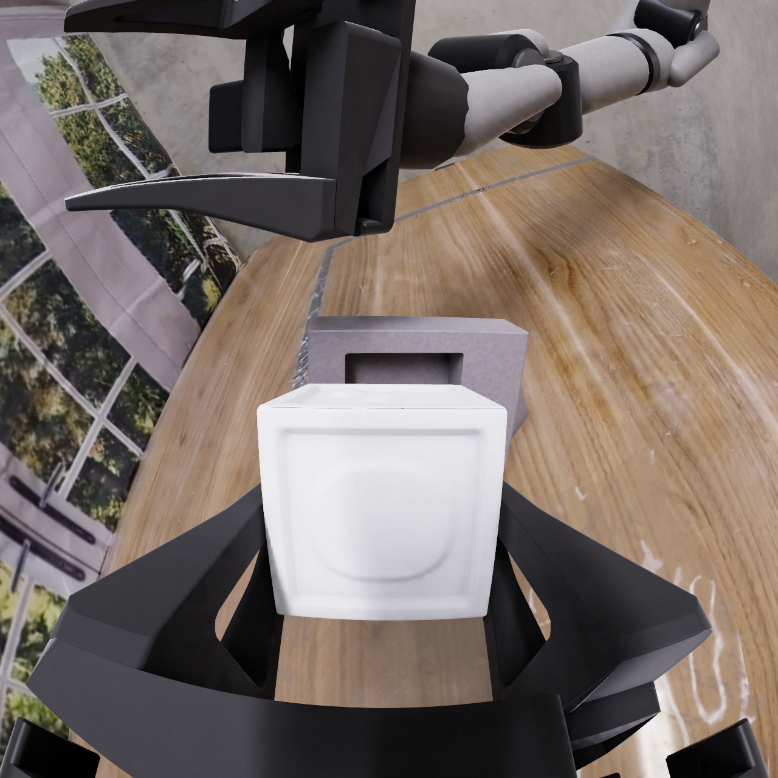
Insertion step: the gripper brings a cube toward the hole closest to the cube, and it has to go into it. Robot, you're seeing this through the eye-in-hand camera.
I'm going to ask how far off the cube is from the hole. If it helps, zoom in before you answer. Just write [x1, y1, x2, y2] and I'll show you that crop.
[130, 270, 510, 650]
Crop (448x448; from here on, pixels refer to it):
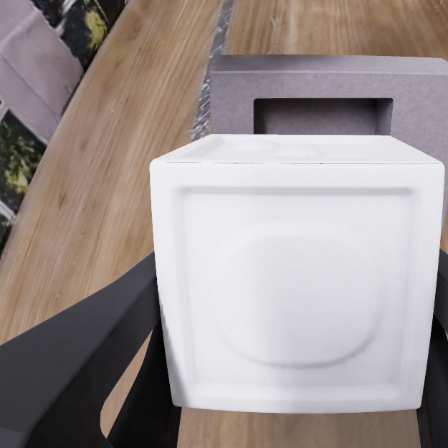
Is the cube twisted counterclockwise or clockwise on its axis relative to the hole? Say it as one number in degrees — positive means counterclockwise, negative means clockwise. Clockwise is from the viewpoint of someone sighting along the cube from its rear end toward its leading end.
1
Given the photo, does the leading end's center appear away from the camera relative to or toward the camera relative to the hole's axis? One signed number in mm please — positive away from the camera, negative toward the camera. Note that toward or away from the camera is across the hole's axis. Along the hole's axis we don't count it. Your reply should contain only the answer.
-7.9
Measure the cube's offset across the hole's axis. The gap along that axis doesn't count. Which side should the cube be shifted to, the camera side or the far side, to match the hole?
The far side, 7.9 mm.
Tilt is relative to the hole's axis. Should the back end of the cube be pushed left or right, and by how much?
Right, 3°
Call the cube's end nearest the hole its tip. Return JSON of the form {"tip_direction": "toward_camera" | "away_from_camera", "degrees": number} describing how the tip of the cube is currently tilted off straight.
{"tip_direction": "away_from_camera", "degrees": 18}
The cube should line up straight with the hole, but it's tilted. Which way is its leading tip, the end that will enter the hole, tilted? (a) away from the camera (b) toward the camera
a
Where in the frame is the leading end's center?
(299,225)
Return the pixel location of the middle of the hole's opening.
(322,163)
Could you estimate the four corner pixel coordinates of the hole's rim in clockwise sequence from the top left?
(253,98), (393,97), (379,218), (254,224)
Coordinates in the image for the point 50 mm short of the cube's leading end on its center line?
(296,297)
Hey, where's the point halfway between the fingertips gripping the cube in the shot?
(299,248)
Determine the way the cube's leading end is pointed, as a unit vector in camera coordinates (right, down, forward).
[0.00, -0.10, 0.99]
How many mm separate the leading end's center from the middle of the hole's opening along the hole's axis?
48.2 mm
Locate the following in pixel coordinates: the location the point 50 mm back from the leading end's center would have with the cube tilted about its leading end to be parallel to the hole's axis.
(331,352)
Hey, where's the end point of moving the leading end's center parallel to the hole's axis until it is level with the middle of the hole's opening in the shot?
(282,157)
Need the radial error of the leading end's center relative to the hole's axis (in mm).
15.9 mm
